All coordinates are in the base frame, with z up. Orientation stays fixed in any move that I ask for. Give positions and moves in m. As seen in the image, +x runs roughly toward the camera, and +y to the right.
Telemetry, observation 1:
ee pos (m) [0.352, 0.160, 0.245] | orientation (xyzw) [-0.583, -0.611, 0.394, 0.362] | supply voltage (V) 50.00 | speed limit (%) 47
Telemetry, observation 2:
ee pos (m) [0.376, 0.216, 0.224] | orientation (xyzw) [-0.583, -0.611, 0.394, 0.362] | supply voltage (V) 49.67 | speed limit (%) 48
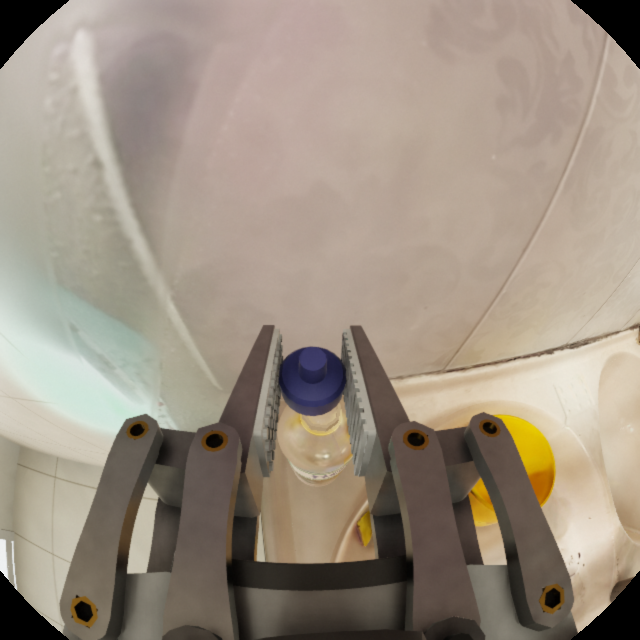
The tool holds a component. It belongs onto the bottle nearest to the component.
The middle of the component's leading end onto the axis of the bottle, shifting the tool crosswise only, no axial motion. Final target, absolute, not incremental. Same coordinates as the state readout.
[0.375, 0.220, 0.224]
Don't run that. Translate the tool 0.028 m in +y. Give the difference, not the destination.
[0.000, 0.028, 0.000]
